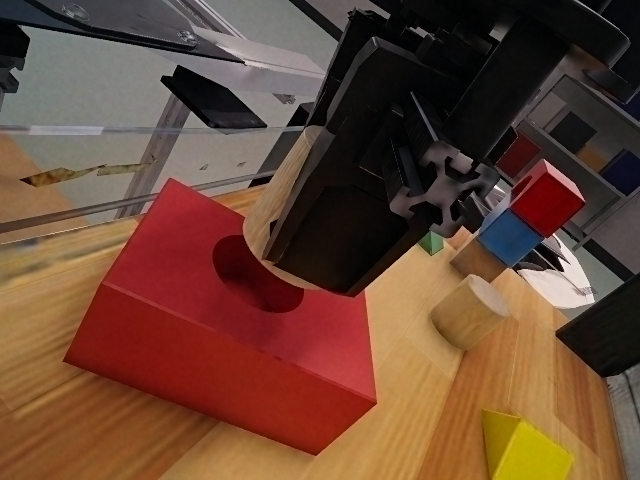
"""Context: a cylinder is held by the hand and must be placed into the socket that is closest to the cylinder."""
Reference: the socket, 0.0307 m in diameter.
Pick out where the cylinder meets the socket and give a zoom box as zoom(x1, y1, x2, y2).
zoom(160, 140, 420, 400)
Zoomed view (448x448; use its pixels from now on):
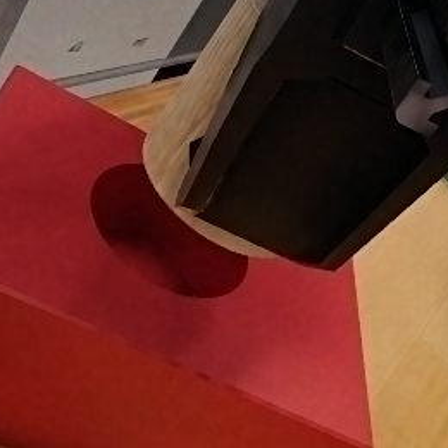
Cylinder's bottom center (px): (223, 188)
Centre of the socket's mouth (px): (172, 226)
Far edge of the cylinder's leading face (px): (248, 153)
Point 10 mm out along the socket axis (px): (201, 187)
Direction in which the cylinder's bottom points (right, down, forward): [-0.55, 0.69, 0.46]
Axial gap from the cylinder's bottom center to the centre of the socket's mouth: 18 mm
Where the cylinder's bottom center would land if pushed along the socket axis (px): (167, 263)
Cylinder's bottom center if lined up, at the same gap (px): (226, 153)
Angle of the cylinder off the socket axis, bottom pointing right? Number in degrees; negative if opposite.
0
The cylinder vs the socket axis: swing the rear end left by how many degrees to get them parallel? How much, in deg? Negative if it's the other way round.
0
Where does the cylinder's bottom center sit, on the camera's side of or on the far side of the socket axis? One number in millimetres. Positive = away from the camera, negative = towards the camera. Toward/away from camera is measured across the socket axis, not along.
-9
